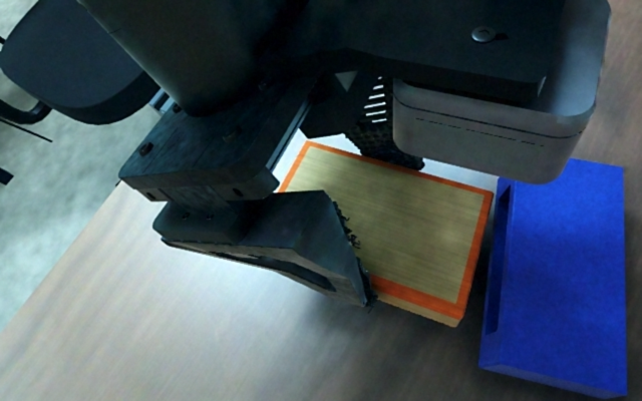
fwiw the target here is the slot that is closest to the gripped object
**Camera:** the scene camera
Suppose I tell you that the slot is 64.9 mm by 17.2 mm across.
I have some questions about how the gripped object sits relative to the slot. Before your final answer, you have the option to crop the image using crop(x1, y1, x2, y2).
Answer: crop(310, 91, 620, 401)
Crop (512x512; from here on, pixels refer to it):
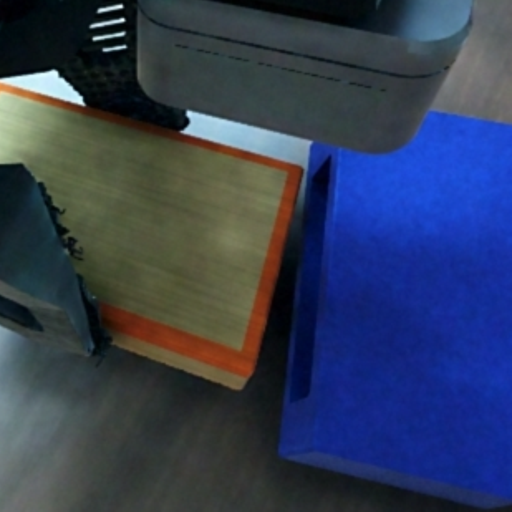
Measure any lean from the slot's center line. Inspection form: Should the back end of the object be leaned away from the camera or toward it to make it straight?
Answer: The back end should be leaned 6.6° toward the camera.
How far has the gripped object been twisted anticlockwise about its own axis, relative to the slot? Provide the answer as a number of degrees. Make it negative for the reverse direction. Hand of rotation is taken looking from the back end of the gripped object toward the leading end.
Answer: 9.6
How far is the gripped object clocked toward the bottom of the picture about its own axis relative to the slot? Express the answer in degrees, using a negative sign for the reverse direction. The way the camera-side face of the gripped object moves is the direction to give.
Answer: -9.6
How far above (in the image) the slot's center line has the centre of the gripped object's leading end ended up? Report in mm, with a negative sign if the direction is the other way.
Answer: -1.5
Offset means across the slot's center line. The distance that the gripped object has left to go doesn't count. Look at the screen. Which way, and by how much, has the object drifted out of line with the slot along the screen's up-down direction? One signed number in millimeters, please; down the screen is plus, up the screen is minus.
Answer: +1.5 mm
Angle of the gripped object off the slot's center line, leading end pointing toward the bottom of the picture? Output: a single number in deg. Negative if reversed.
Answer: 6.0
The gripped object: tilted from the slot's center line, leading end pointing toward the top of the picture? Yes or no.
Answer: No
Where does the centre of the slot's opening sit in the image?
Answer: (310, 275)
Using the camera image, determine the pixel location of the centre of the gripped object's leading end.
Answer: (275, 273)
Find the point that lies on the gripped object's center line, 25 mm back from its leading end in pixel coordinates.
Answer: (183, 244)
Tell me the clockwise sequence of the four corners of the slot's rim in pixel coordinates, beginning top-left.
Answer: (331, 152), (309, 395), (288, 404), (311, 177)
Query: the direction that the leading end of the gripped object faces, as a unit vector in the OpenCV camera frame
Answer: [0.92, 0.29, -0.26]
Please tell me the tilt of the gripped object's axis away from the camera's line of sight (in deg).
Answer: 84.6
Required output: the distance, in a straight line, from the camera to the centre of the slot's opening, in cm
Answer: 20.8 cm
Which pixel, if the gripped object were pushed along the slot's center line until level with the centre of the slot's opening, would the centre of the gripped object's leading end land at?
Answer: (307, 280)
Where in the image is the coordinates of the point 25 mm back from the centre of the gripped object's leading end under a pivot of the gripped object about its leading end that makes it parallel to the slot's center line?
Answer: (181, 253)
